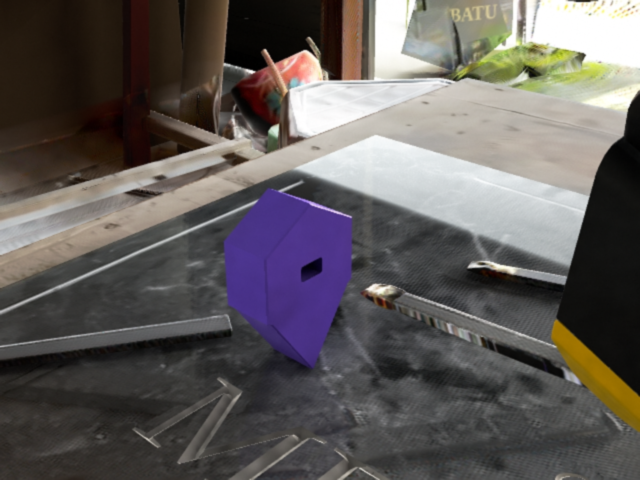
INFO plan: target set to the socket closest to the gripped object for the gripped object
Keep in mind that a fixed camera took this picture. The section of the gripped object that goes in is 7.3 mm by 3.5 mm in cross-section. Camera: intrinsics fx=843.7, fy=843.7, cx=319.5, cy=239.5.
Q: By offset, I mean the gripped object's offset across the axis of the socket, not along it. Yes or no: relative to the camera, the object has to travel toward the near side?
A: Yes

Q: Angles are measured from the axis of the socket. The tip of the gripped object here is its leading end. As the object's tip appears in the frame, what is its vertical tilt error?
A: Tip tilted down

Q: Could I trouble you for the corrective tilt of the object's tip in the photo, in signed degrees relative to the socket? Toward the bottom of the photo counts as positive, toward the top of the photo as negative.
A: -2.1°

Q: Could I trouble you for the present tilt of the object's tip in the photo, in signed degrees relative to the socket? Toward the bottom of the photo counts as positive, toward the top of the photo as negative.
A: +2.1°
